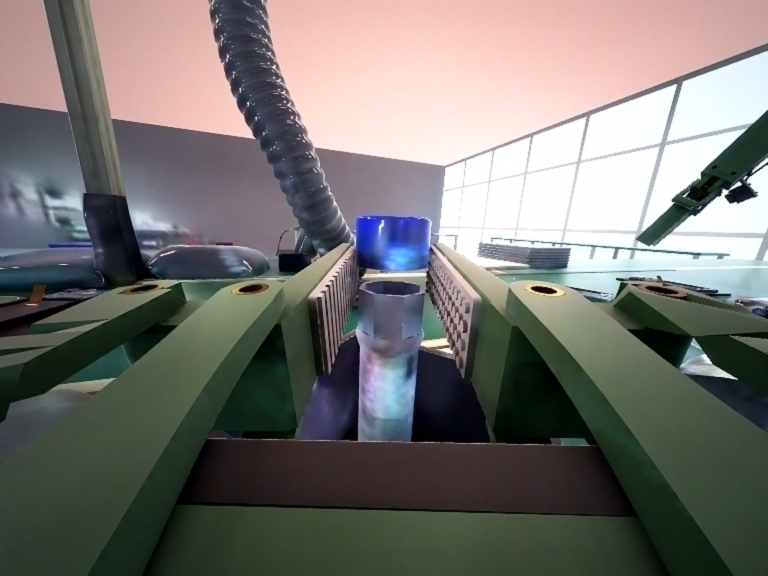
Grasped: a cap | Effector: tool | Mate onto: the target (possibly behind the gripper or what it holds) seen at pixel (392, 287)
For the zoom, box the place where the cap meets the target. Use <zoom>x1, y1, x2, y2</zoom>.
<zoom>320, 190, 440, 310</zoom>
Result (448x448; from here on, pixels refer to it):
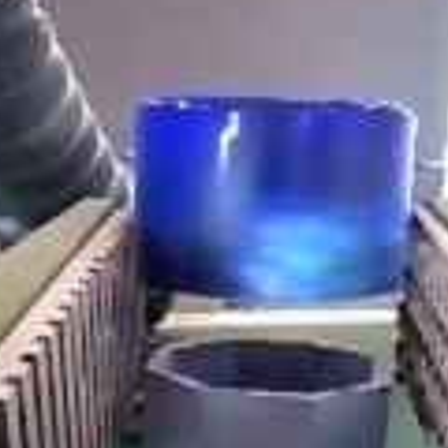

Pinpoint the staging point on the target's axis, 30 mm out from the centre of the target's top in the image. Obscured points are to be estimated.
[283, 89]

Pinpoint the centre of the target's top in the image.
[269, 363]

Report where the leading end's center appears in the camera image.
[268, 276]

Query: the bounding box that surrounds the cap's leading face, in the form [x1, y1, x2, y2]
[133, 256, 402, 302]

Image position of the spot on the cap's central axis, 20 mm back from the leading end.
[273, 114]

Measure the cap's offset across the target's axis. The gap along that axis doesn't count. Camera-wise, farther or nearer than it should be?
Farther

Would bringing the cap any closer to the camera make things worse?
No

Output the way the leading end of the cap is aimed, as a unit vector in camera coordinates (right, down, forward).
[-0.03, 0.97, 0.26]

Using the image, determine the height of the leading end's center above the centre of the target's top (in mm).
7.8 mm
